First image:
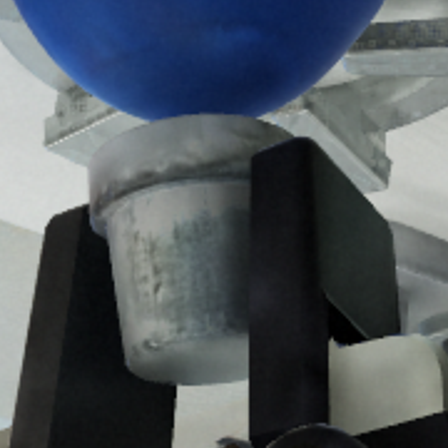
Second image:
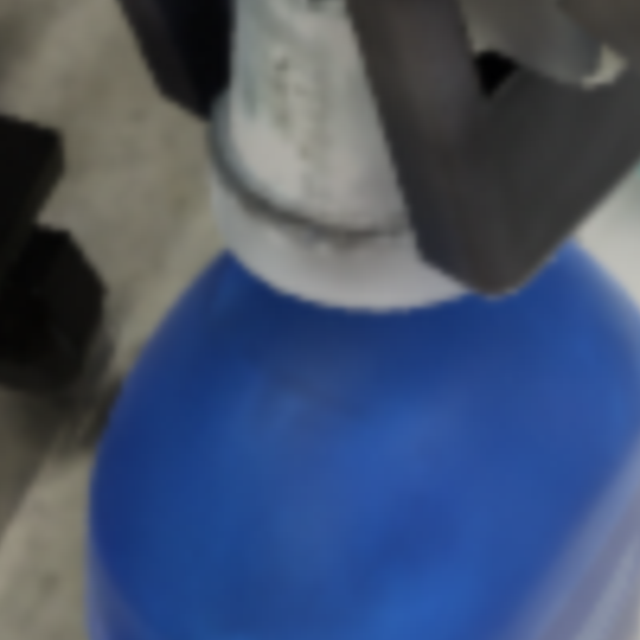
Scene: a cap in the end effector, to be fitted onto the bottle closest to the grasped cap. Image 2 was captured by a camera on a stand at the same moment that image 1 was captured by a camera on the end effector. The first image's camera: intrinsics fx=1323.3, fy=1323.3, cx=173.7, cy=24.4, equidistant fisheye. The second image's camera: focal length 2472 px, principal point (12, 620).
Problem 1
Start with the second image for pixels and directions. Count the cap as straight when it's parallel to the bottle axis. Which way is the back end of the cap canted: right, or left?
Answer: It's canted left.

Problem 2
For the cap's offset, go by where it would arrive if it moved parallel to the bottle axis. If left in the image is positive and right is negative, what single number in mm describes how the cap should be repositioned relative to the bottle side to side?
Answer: +1.7 mm

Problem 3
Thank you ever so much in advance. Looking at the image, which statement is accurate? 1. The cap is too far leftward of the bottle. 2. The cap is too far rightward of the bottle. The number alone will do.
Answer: 2

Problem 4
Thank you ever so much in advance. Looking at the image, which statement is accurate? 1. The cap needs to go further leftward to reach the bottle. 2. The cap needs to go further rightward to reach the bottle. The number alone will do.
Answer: 1

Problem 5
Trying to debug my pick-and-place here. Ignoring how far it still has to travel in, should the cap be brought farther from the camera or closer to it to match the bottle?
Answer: Closer

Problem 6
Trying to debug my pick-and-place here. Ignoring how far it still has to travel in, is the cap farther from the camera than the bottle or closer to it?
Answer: Farther

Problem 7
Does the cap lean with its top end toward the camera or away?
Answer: away

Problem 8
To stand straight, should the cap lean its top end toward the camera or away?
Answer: toward
